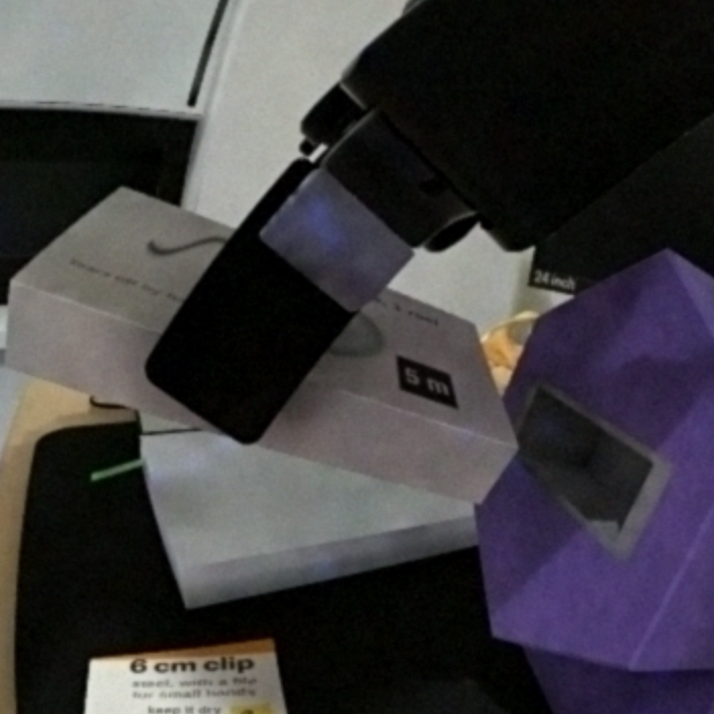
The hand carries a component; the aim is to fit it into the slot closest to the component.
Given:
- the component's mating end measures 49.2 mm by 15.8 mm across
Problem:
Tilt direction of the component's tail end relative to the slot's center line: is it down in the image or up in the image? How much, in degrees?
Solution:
up, 1°

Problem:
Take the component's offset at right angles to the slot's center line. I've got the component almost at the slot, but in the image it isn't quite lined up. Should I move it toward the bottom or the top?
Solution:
bottom

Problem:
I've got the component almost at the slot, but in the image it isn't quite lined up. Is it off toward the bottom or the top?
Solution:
top

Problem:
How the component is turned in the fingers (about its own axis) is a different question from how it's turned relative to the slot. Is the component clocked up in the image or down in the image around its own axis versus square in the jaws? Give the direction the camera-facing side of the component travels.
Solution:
down

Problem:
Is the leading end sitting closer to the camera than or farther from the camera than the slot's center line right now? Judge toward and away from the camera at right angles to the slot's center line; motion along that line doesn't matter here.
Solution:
farther

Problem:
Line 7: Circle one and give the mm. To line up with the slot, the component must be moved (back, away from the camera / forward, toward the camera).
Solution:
Forward, toward the camera, 13.1 mm

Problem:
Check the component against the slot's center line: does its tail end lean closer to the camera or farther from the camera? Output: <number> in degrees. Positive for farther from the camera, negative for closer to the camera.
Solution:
-1

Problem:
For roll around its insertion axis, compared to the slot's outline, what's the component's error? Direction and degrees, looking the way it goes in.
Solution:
Clockwise 19°

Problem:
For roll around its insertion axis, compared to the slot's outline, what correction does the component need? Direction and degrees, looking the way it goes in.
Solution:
Counterclockwise 19°

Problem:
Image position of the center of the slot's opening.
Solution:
[570, 453]

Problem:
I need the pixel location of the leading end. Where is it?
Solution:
[476, 403]

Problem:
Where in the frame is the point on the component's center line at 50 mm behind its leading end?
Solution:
[259, 327]

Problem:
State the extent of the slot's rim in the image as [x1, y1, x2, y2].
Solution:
[512, 385, 654, 544]

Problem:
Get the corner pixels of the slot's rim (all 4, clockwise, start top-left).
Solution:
[538, 385], [654, 462], [614, 544], [512, 447]

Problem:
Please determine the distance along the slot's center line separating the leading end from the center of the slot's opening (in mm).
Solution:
19.2 mm

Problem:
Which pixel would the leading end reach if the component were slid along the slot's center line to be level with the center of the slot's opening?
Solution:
[547, 426]
